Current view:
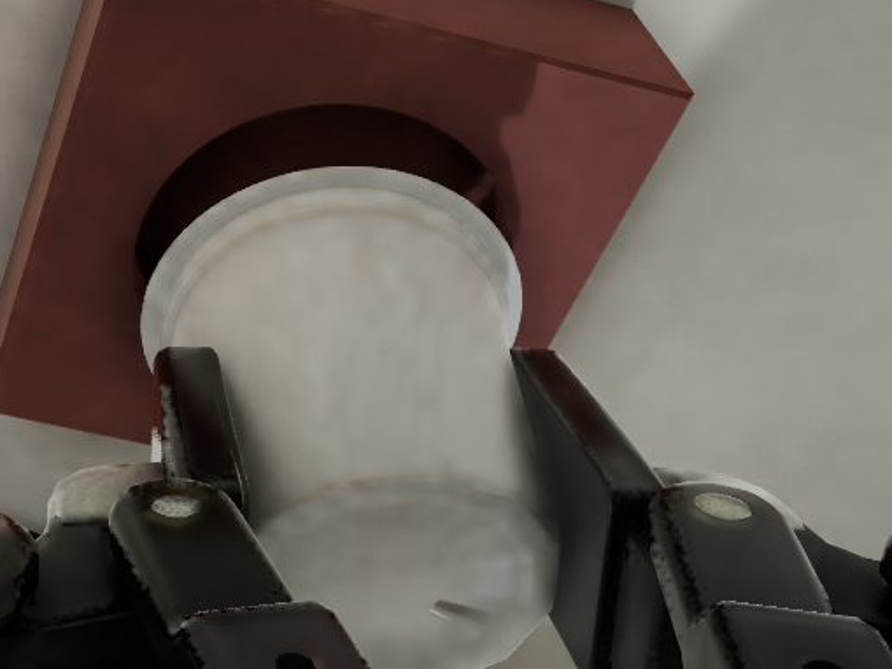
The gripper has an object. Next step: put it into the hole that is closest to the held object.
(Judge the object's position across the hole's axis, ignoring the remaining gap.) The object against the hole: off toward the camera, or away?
away
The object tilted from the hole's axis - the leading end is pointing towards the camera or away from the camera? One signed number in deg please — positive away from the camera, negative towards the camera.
-2
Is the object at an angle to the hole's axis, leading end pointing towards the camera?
yes
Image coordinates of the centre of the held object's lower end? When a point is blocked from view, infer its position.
[328, 316]
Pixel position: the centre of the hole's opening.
[321, 267]
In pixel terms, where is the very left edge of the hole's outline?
[138, 302]
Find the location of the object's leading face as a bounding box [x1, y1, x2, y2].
[141, 161, 519, 449]
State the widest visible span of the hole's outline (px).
381 px
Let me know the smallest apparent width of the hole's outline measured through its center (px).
301 px
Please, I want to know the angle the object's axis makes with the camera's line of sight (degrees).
41°
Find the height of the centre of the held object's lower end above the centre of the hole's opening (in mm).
5.6 mm
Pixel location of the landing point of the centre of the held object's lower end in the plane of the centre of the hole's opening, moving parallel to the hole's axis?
[323, 291]
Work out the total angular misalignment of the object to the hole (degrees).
2°
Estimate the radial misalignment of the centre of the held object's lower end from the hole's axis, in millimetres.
4.1 mm
